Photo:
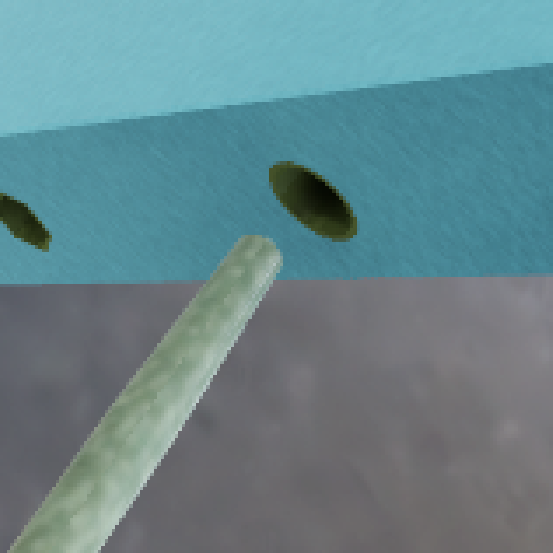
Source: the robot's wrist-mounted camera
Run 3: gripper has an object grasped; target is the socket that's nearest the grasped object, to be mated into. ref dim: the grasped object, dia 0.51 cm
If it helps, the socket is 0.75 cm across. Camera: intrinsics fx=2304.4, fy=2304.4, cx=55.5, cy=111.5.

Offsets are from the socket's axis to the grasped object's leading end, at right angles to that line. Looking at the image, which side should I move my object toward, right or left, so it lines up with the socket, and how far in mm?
Right, 0.6 mm

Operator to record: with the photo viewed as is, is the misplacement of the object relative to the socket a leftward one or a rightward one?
Leftward

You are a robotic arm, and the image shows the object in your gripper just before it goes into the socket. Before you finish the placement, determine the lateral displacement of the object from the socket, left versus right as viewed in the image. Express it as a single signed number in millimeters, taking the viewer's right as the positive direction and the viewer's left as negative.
-0.6 mm

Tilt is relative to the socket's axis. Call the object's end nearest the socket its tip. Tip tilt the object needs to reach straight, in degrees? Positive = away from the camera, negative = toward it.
-14°

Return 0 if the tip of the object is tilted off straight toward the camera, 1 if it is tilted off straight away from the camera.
1

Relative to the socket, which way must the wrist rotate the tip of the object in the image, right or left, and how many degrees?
Right, 4 degrees

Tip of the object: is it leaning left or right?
Left.

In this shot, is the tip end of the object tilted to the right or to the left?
It's tilted to the left.
